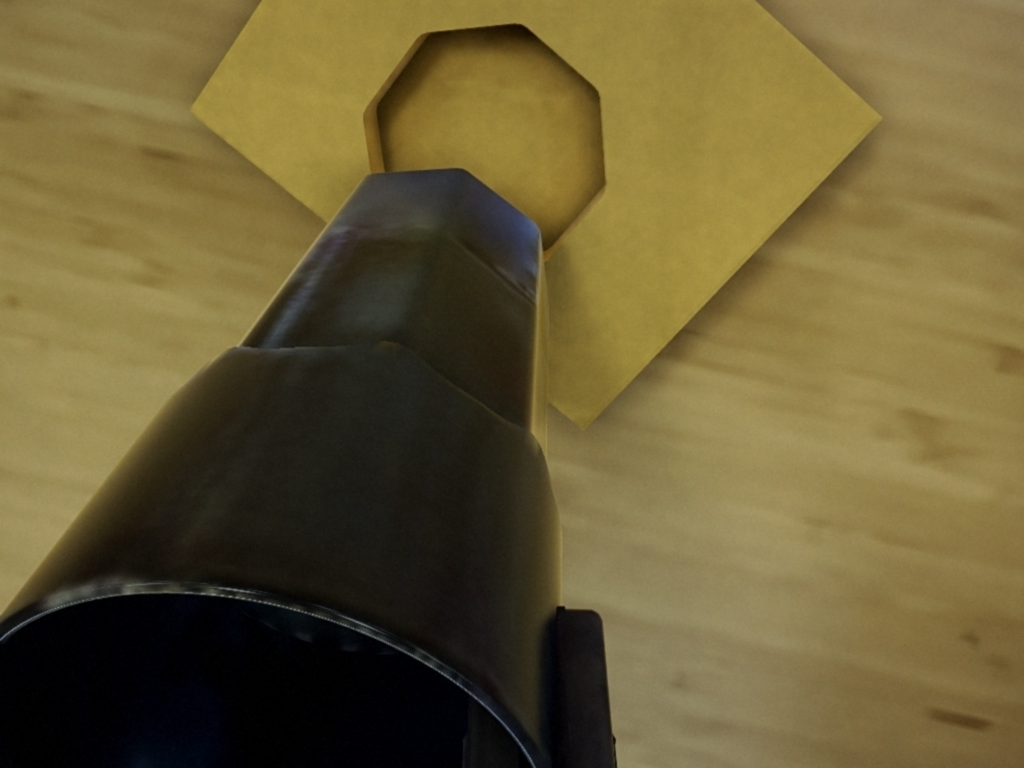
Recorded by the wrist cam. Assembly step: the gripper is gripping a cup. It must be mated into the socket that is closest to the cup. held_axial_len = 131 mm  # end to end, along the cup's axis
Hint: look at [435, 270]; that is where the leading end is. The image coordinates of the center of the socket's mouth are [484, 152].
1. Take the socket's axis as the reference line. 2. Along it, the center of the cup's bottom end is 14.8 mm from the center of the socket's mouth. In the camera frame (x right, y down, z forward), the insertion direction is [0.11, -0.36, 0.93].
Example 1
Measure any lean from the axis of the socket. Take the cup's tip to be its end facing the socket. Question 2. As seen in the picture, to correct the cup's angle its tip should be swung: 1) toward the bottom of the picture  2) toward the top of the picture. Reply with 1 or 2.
1
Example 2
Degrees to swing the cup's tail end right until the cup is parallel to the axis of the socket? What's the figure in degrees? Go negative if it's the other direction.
+0.5
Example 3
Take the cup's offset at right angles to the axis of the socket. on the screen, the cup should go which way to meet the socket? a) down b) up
b
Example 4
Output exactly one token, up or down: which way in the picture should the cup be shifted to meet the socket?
up
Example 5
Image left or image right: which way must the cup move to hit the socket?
Image right
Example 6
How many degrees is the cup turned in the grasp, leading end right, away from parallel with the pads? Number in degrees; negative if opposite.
+6.4
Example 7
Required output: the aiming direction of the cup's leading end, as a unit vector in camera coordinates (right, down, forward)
[0.11, -0.60, 0.79]
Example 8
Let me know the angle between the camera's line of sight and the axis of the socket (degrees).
11.5°
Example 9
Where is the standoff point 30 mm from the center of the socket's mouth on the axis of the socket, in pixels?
[464, 174]
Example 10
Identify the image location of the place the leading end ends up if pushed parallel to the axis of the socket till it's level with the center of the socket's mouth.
[445, 254]
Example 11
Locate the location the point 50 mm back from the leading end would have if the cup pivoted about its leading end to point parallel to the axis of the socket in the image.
[386, 340]
